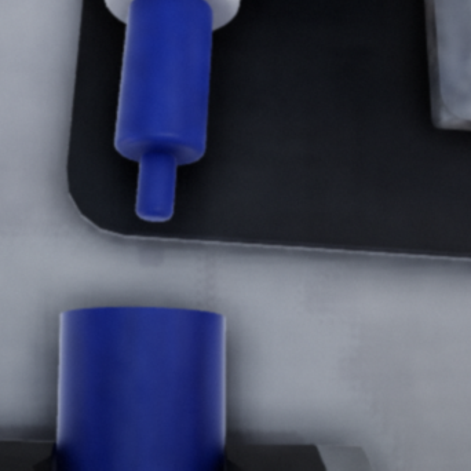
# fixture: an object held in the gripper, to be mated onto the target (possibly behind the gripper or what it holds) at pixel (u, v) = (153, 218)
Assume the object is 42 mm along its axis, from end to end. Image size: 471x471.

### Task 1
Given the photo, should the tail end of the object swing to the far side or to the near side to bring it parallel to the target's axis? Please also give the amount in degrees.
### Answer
1° to the far side
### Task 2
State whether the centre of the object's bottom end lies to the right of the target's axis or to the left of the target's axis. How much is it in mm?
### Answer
0.5 mm left
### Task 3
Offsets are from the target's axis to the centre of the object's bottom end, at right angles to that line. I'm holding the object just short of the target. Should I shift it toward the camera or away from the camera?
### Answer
I should shift it toward the camera.
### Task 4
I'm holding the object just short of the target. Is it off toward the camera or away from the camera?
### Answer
It's off away from the camera.
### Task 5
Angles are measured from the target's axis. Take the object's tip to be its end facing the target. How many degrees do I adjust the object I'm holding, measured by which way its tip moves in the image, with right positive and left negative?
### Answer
3°
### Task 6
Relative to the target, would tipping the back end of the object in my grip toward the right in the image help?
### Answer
No
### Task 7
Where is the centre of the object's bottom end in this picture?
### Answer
(142, 316)
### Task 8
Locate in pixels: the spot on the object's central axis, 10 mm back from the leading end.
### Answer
(141, 409)
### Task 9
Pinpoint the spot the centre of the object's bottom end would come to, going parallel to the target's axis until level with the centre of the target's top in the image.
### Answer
(148, 223)
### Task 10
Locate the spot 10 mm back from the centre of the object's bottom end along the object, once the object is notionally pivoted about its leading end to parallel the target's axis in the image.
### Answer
(136, 408)
